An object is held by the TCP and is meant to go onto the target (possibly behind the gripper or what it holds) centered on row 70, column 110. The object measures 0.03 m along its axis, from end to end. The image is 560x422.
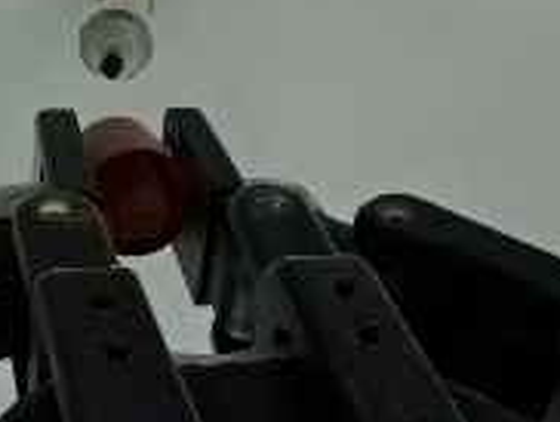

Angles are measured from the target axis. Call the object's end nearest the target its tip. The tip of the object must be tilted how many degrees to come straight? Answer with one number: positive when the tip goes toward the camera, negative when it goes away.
+11°
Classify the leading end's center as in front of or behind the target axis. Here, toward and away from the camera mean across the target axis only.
Behind
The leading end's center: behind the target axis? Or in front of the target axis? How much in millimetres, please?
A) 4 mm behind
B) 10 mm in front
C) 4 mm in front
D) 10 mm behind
D
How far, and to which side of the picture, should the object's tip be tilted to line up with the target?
11° to the right
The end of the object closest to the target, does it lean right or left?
It leans left.
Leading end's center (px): x=114, y=160
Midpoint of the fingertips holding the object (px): x=115, y=154
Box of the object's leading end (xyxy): [68, 115, 159, 204]
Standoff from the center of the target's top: 22 mm
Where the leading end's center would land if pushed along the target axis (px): x=120, y=117
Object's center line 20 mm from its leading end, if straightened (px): x=107, y=209
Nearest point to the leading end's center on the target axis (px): x=103, y=109
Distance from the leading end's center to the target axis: 11 mm
